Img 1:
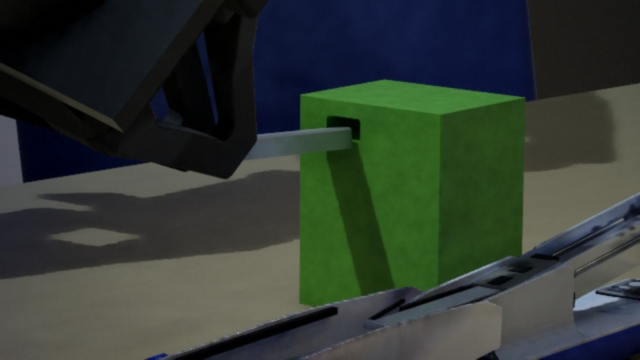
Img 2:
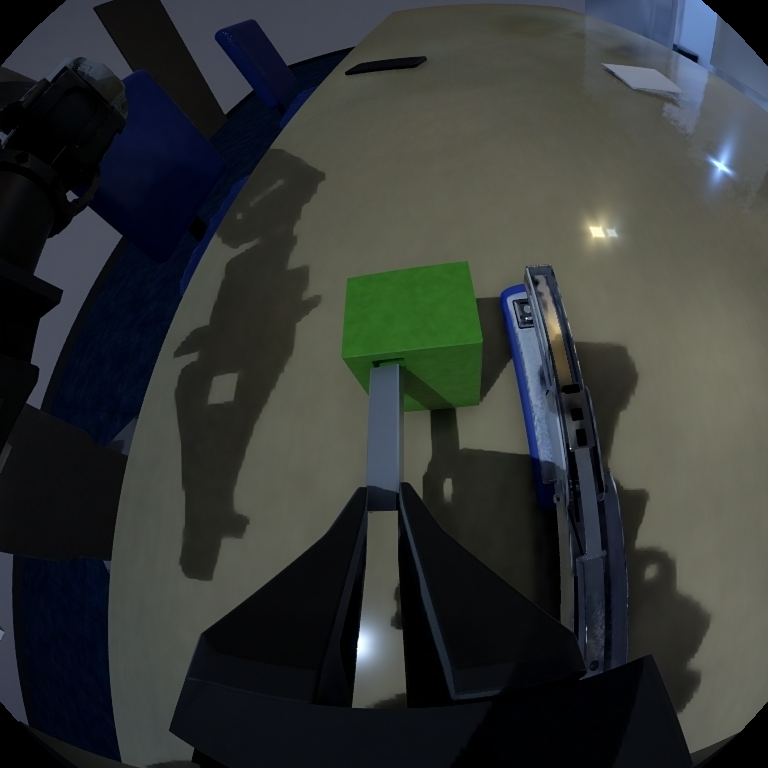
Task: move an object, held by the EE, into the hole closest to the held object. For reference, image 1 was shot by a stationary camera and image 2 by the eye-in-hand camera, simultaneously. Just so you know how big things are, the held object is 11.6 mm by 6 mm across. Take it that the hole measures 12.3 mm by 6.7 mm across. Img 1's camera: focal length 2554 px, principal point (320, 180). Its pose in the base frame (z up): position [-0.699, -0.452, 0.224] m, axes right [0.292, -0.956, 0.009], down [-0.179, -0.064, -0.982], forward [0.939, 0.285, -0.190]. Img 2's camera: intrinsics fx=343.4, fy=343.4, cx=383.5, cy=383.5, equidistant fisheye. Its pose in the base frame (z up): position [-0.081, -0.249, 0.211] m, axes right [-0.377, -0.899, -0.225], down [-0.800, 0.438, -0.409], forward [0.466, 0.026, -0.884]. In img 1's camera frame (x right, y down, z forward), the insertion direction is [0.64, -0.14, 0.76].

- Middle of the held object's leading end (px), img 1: (336, 138)
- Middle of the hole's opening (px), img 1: (343, 128)
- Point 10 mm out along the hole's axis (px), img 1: (320, 133)
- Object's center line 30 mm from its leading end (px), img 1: (266, 145)
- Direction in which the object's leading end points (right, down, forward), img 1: [0.64, -0.08, 0.76]
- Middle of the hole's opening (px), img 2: (389, 363)
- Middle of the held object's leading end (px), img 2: (386, 370)
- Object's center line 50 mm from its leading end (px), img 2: (384, 503)
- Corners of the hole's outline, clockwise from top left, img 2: (371, 361), (403, 357), (407, 365), (375, 369)
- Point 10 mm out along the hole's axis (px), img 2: (389, 387)
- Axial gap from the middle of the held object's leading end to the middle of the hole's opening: 1 mm
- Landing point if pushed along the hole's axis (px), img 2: (386, 367)
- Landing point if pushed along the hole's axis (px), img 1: (338, 137)

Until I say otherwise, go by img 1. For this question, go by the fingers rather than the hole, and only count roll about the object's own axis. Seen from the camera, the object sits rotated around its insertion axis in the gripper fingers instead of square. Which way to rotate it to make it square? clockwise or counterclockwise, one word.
clockwise

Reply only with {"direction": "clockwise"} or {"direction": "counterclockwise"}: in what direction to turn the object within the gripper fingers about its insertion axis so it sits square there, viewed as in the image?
{"direction": "clockwise"}

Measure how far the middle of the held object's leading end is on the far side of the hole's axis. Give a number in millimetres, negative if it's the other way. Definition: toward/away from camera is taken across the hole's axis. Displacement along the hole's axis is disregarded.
2

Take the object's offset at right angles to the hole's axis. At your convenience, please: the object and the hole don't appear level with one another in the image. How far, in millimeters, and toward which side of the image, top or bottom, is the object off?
Toward the bottom, 2 mm

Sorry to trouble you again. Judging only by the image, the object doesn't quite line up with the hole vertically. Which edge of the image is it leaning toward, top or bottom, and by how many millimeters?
Bottom, 2 mm

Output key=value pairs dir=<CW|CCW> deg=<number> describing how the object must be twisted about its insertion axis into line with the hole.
dir=CW deg=8

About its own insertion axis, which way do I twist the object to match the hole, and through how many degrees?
Clockwise, through 8 degrees.

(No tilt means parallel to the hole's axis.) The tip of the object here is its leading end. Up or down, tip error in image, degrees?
Down 3°

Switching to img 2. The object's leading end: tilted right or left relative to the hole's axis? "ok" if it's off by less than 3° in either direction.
ok
